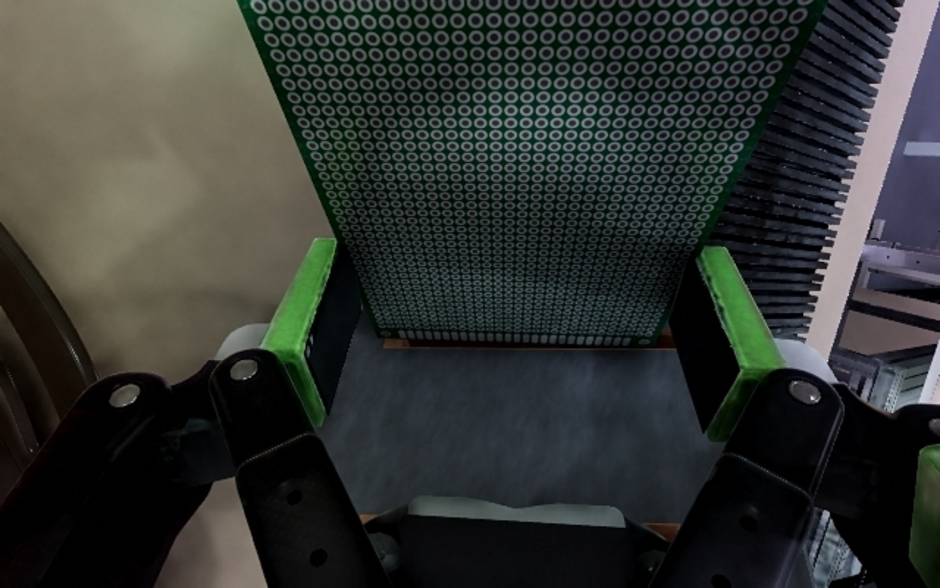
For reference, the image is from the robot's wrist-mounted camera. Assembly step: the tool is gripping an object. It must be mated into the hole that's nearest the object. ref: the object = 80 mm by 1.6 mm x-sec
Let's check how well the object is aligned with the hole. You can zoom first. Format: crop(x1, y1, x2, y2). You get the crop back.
crop(290, 0, 830, 540)
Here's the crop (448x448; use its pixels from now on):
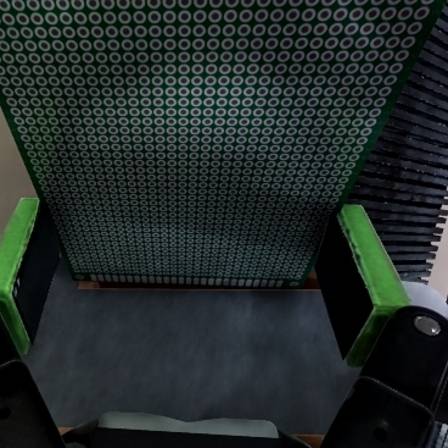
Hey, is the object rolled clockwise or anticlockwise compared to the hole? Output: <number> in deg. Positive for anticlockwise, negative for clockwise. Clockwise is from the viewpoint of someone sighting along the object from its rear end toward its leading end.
-1
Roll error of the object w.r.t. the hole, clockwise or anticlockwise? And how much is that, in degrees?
1 degree clockwise
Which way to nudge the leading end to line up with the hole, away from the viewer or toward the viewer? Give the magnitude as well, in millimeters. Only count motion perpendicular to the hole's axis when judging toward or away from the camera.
2 mm away
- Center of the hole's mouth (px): (211, 281)
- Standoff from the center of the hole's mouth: 1 mm
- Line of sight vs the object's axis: 28 degrees
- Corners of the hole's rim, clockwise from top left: (94, 273), (333, 273), (336, 289), (93, 288)
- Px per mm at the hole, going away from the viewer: 2.5
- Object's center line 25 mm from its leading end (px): (186, 244)
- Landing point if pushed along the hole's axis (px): (185, 284)
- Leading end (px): (185, 282)
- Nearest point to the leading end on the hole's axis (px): (212, 279)
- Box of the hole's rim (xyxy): [93, 273, 336, 289]
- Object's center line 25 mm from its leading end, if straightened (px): (185, 243)
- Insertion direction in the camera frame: [0.07, 0.54, 0.84]
